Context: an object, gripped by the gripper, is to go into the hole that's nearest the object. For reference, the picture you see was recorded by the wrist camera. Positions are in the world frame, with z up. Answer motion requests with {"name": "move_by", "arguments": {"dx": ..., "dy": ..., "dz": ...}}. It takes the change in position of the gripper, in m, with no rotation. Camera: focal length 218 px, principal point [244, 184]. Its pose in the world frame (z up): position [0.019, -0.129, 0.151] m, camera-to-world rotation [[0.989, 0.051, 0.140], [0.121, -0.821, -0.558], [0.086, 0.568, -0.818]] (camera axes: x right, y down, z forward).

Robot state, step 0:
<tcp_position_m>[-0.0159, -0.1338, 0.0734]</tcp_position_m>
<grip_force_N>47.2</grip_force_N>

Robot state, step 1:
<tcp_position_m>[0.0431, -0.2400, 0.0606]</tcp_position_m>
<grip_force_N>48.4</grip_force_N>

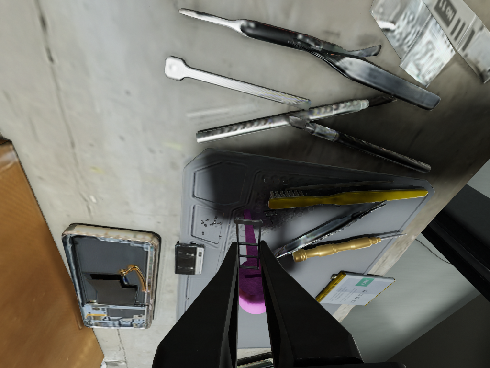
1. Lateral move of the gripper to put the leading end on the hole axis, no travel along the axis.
{"name": "move_by", "arguments": {"dx": 0.0043, "dy": 0.0006, "dz": 0.0039}}
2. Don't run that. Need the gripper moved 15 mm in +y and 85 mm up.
{"name": "move_by", "arguments": {"dx": 0.0000, "dy": 0.0150, "dz": 0.0850}}
